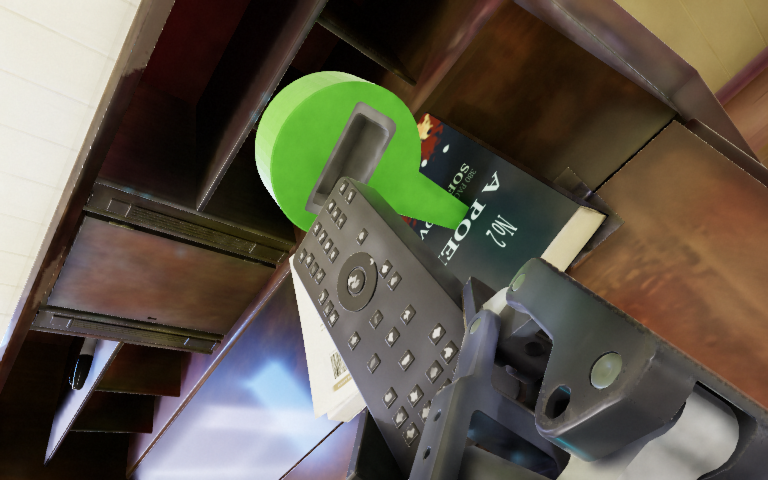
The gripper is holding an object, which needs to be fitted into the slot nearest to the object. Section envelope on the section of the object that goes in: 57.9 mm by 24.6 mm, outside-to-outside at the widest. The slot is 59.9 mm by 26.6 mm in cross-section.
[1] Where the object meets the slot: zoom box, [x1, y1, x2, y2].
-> [120, 30, 550, 460]
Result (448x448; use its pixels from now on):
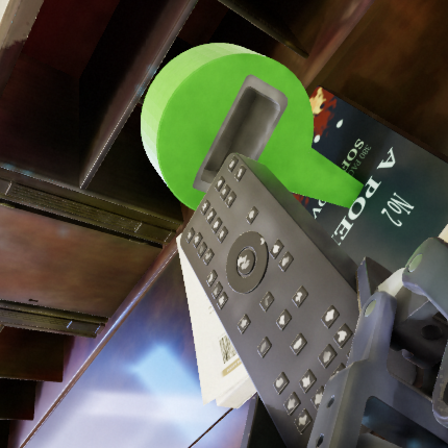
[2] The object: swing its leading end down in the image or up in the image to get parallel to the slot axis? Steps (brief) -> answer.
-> Leading end at (220, 201)
50 mm back along its center line: (262, 261)
If it were straight, that would be at (261, 248)
The difference has a component of 13.4 px down in the image
At about 1.89 px/mm, that's 13.4 / 1.89 = 7.1 mm
Its rear end leans asin(7.1 / 50) = 8° that way, so its leading end points up in the image
Answer: down
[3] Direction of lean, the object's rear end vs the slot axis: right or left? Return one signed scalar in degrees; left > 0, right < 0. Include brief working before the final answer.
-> Leading end at (220, 201)
50 mm back along its center line: (262, 261)
If it were straight, that would be at (261, 248)
The difference has a component of 1.1 px right
At about 2.12 px/mm, that's 1.1 / 2.12 = 0.5 mm
Its rear end leans asin(0.5 / 50) = 1° that way, so its leading end points left
Answer: -1
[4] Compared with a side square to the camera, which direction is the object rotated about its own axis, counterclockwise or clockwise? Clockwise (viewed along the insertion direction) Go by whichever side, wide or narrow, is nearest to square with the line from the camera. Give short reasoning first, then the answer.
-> Across its leading end, its midline runs from (196, 242) to (246, 158)
Square to the camera, that would run from (177, 231) to (262, 172)
So it's rolled about 30° counterclockwise
Answer: counterclockwise
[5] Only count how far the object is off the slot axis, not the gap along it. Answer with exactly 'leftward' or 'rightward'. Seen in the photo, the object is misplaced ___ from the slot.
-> leftward
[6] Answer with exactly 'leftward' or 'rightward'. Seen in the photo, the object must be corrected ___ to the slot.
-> rightward
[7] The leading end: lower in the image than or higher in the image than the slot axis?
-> lower
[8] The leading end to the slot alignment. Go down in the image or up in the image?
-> up
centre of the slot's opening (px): (241, 141)
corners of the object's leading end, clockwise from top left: (229, 151), (263, 165), (213, 246), (178, 237)
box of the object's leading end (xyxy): [178, 151, 263, 246]
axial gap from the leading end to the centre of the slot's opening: 34.5 mm
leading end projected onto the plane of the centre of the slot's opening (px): (199, 177)
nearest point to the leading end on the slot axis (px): (267, 162)
